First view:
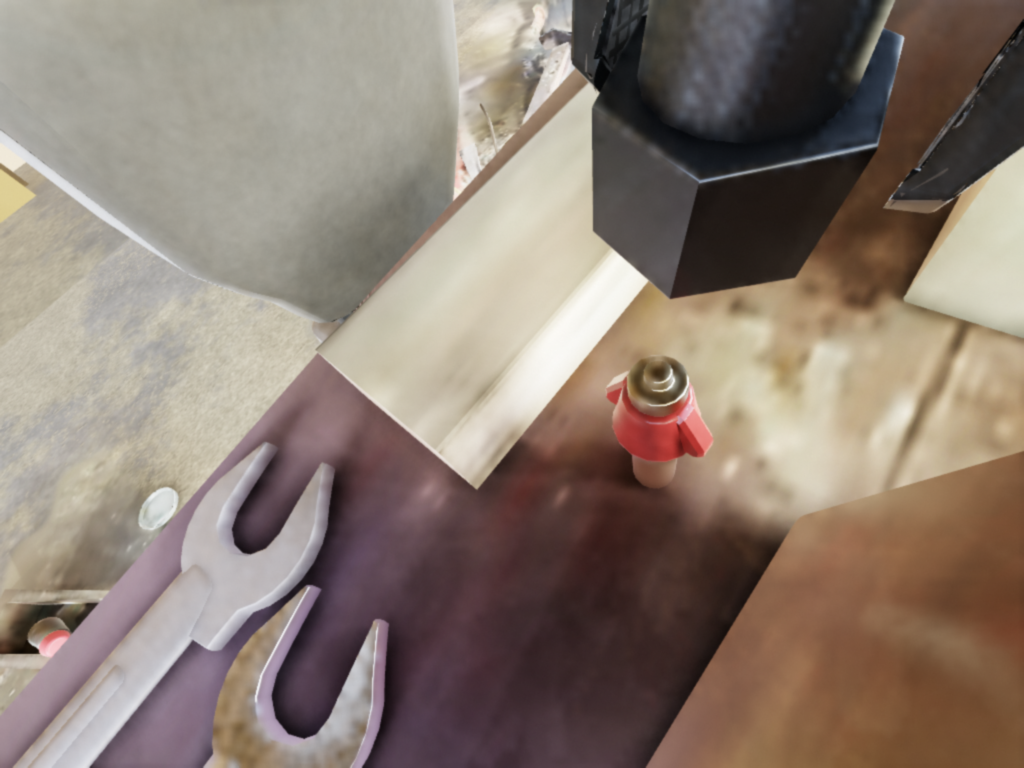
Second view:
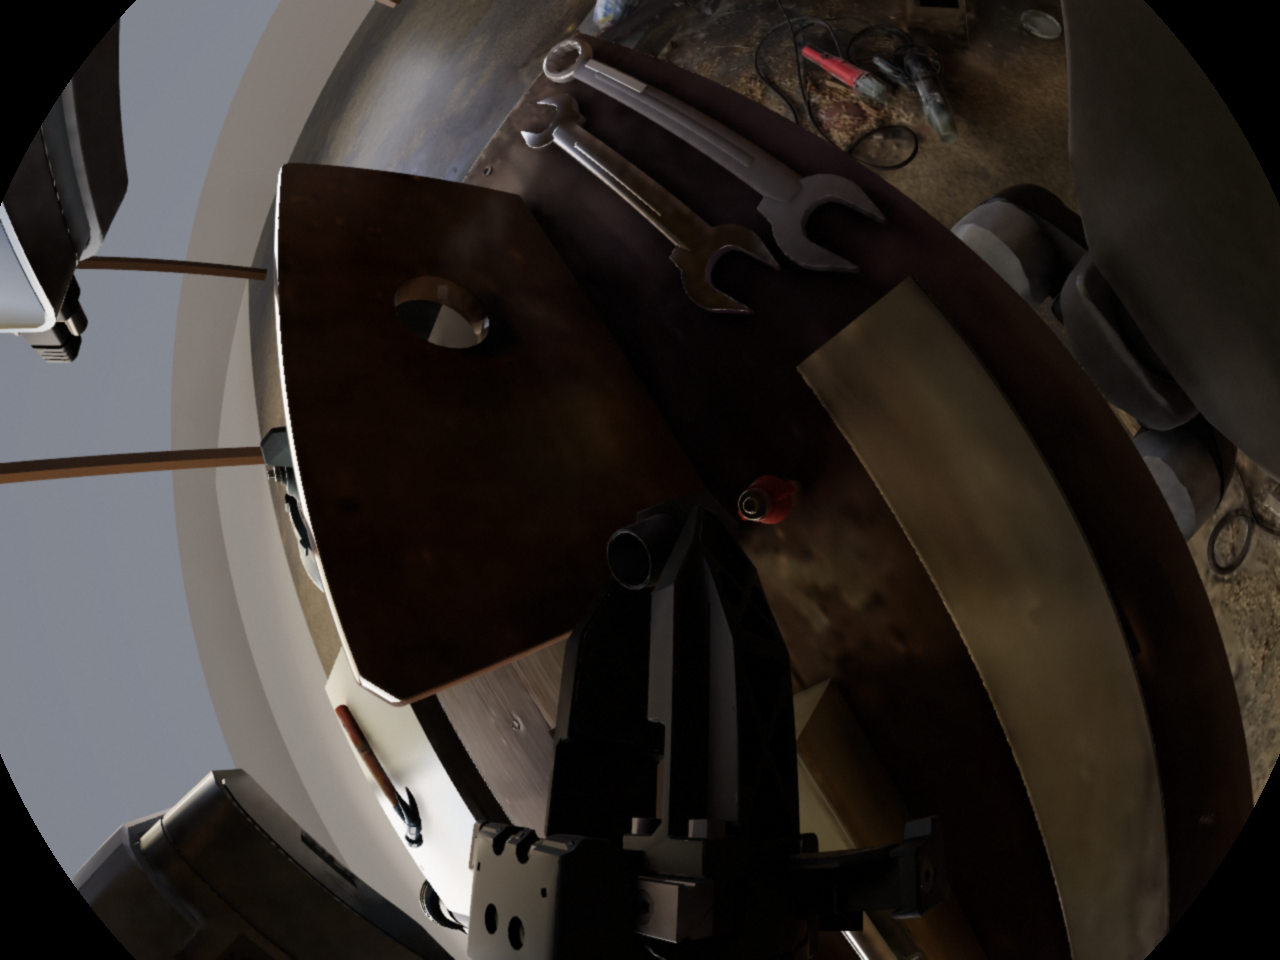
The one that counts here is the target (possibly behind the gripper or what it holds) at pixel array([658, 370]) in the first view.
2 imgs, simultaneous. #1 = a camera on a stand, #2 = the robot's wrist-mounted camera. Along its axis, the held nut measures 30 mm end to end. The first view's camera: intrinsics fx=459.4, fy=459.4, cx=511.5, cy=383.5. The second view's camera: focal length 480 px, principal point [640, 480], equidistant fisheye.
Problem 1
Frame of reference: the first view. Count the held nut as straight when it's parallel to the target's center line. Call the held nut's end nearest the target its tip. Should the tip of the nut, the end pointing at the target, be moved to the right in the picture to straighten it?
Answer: Yes

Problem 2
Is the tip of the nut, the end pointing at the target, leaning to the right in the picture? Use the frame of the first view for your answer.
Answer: No

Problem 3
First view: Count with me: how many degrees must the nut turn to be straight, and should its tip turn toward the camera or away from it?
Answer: 5 degrees, toward the camera.

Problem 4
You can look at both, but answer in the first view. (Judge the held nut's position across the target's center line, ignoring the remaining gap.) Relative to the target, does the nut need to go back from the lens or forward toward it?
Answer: Forward toward the lens, 1 mm.

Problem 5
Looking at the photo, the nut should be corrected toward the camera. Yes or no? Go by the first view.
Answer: Yes

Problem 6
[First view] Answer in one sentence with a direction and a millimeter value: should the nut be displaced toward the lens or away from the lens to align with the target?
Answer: It should be displaced 1 mm toward the lens.

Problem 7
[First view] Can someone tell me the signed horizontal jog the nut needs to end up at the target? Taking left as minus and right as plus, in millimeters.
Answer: -4 mm
